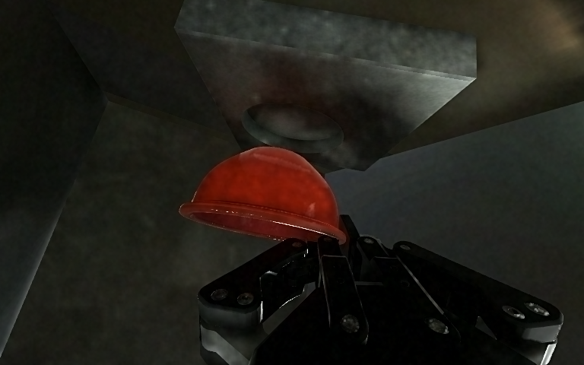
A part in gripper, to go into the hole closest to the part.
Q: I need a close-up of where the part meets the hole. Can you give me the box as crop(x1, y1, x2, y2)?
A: crop(170, 40, 410, 280)
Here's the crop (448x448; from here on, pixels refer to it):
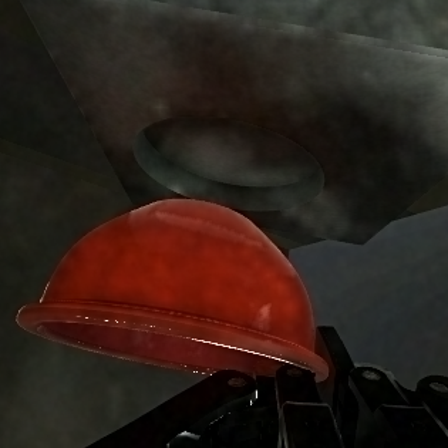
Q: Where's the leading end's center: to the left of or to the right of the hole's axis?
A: left
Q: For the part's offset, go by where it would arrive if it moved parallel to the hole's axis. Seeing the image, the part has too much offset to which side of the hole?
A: The left
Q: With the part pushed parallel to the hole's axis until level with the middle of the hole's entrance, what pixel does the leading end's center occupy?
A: [212, 171]
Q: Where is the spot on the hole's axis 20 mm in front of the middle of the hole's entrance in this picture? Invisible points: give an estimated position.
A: [218, 217]
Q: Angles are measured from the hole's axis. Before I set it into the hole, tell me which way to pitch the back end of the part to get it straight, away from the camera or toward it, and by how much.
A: Away from the camera by 6°
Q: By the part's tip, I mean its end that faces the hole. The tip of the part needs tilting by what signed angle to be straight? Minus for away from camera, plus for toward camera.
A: +6°
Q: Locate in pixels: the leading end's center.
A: [201, 227]
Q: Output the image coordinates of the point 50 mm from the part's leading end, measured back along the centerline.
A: [176, 349]
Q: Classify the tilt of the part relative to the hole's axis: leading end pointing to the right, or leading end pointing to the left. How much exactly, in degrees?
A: 0 degrees
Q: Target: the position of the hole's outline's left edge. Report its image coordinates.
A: [133, 152]
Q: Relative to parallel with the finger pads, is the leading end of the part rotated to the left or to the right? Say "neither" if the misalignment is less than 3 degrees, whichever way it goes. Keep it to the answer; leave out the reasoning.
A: right
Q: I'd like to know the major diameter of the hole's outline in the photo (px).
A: 195 px
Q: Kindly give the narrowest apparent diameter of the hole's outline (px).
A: 88 px
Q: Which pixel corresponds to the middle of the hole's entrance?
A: [227, 173]
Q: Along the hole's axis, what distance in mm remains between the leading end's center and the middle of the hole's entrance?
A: 25.2 mm
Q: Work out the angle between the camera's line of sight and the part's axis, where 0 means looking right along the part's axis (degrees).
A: 66 degrees
